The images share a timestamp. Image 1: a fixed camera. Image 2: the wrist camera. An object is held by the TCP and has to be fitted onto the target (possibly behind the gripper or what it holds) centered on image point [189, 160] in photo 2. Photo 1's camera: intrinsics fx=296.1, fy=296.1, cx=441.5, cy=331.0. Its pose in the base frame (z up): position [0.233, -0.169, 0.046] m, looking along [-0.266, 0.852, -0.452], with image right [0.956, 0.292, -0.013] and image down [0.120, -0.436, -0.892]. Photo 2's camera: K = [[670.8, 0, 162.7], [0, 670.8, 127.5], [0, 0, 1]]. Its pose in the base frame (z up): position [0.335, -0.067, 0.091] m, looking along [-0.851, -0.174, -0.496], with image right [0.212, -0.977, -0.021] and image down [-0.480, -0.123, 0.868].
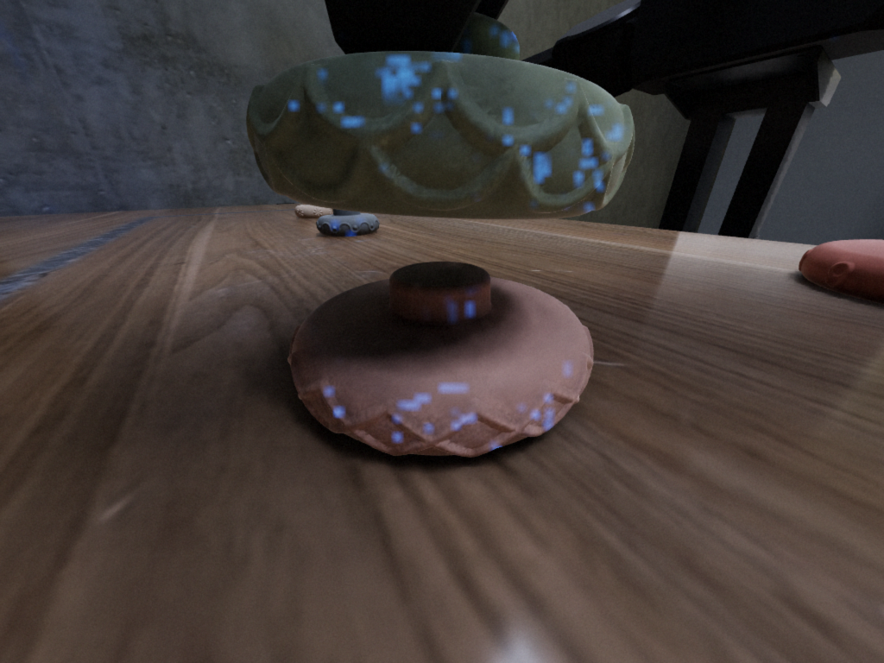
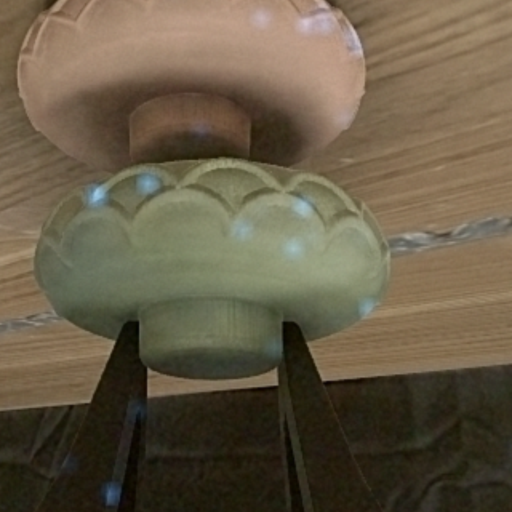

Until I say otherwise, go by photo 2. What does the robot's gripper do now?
Tilt the object's tail end 3.3° away from the camera, pivoting on its leading end. Shift the object 4 mm left. Then push it straight on.
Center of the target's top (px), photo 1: (439, 272)
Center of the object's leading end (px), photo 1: (440, 204)
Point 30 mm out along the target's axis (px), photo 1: (437, 130)
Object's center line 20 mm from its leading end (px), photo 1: (445, 87)
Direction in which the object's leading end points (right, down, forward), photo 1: [-0.04, 0.89, 0.45]
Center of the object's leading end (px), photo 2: (208, 230)
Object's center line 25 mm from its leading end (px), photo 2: (210, 357)
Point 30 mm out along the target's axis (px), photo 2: (189, 299)
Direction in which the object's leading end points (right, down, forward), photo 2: [0.03, -0.84, 0.55]
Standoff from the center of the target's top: 16 mm
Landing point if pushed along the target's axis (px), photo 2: (207, 159)
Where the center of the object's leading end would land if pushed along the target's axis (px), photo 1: (441, 276)
